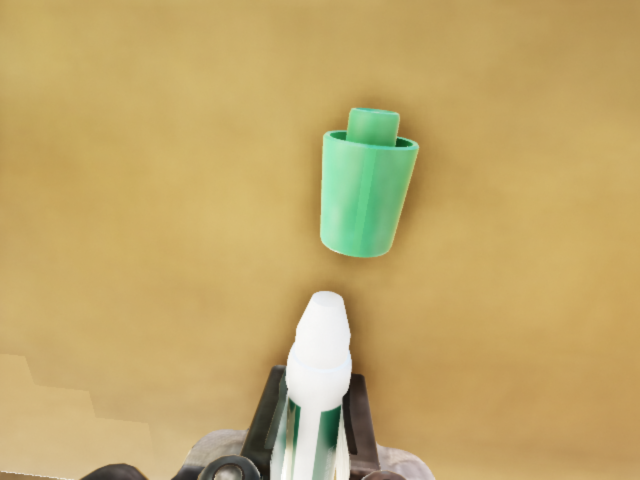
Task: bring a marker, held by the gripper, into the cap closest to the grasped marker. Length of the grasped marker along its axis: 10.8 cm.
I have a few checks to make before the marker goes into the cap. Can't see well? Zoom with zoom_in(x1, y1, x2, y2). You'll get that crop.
zoom_in(160, 140, 470, 450)
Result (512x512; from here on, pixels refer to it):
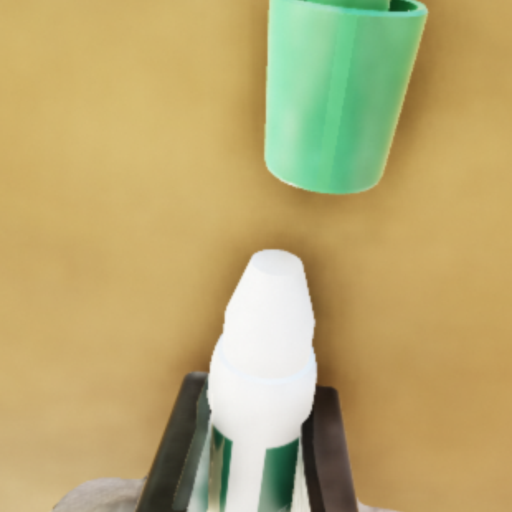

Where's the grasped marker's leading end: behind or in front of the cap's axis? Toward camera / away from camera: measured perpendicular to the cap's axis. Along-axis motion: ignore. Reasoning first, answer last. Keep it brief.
Leading end at (276, 262), cap at (322, 167)
Gap along the axis ≈ 18.0 mm
Pushed straight in, it lands at (290, 156)
Its miss has a component of 6.5 px away from the viewer
Scale that way ≈ 2.85 px/mm
Offset = 6.5 / 2.85 = 2.3 mm
Answer: behind

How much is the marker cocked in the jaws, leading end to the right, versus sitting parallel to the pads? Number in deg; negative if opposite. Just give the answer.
1

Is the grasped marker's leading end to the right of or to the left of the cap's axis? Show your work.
Leading end at (276, 262), cap at (322, 167)
Gap along the axis ≈ 18.0 mm
Pushed straight in, it lands at (290, 156)
Its miss has a component of 33.9 px to the left
Scale that way ≈ 7.15 px/mm
Offset = 33.9 / 7.15 = 4.7 mm
Answer: left

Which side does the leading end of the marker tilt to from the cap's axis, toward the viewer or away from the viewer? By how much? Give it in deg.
4° away

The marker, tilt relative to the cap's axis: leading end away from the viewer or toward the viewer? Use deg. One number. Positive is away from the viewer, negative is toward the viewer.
4

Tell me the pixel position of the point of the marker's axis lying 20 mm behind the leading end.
(263, 366)

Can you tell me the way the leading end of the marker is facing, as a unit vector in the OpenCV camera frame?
[0.10, -0.93, -0.35]

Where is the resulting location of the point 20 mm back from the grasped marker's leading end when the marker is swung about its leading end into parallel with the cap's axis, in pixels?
(264, 361)

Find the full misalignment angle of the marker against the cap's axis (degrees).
4
